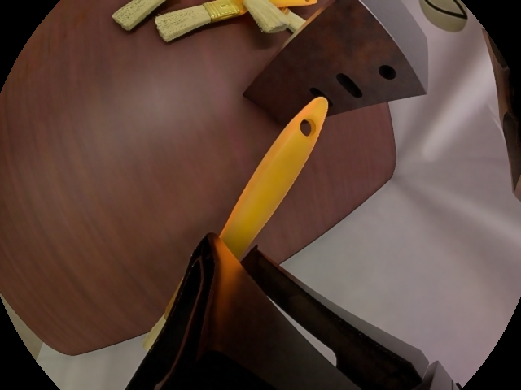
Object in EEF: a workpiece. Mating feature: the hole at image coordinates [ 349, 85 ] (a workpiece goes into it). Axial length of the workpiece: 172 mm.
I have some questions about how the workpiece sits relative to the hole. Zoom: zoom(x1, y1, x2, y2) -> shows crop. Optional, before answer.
zoom(200, 30, 400, 230)
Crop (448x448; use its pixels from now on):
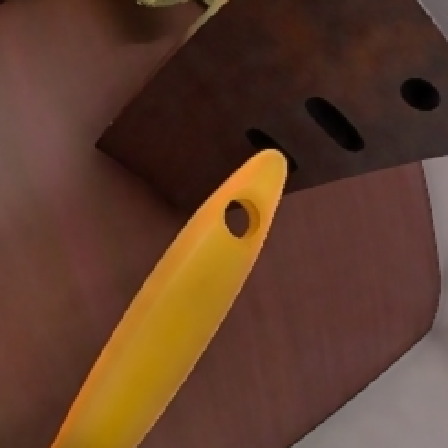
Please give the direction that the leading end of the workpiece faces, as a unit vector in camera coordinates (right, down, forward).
[0.53, -0.84, -0.05]
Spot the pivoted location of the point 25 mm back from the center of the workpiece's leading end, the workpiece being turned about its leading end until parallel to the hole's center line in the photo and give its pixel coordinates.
[225, 251]
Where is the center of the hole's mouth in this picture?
[335, 125]
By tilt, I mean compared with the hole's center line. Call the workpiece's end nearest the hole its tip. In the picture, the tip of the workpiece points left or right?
right
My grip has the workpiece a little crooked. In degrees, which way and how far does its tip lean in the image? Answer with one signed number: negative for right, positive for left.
-4°
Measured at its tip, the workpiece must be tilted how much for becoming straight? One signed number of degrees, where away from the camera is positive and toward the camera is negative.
+6°
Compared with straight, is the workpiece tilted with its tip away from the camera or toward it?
It's tilted with its tip toward the camera.
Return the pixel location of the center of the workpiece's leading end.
[278, 153]
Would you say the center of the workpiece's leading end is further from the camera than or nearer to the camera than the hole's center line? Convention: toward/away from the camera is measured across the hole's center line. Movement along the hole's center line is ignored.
nearer
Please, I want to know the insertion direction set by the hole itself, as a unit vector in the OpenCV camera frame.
[0.49, -0.87, 0.05]
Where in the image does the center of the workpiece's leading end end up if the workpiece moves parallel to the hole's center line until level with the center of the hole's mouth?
[304, 105]
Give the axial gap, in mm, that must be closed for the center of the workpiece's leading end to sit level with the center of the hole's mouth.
16 mm
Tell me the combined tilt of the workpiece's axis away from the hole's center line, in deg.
7
